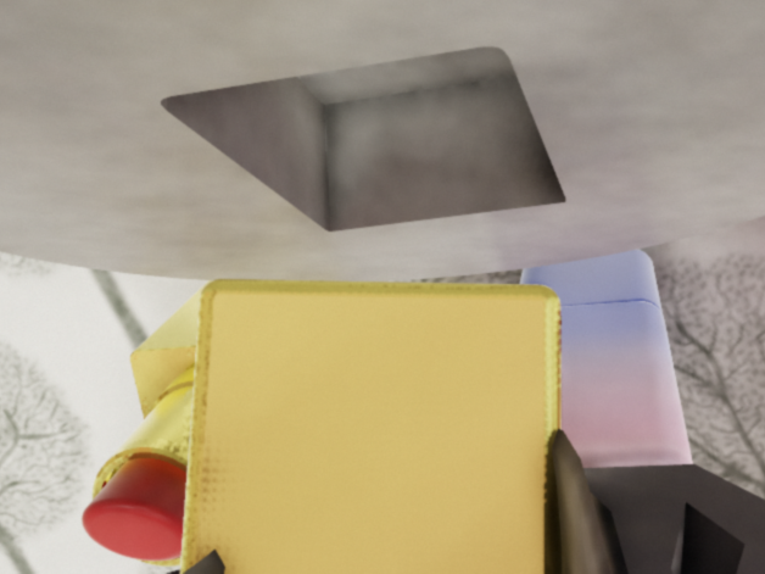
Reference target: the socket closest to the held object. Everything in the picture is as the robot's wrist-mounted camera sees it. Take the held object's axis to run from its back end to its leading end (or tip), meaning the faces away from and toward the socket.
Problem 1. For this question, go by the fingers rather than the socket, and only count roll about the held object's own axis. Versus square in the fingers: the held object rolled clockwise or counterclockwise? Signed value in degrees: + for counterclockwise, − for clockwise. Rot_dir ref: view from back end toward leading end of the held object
2

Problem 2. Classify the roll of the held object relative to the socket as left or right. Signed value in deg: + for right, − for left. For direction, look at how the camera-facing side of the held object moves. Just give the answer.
12

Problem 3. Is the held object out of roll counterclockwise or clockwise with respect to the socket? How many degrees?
12 degrees clockwise

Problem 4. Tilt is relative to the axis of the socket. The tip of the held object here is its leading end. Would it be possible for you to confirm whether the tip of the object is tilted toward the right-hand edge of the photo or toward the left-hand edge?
It is tilted toward the right-hand edge.

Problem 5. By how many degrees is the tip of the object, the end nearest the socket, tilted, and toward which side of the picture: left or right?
5° to the right

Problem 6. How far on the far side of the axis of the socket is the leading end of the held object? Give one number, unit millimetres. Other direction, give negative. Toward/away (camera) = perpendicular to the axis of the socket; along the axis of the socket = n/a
0.0

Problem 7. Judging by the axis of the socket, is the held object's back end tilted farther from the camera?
yes

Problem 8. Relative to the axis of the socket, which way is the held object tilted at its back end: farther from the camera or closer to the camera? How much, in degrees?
3 degrees farther
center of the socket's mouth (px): (395, 159)
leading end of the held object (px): (394, 316)
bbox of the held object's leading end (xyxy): [197, 272, 562, 345]
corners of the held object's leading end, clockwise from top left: (197, 272), (562, 279), (524, 345), (286, 340)
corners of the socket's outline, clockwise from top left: (151, 99), (503, 43), (567, 202), (328, 231)
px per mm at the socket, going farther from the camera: 4.3
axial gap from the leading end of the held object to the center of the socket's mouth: 12.1 mm
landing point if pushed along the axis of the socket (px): (385, 160)
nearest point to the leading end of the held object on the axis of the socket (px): (404, 315)
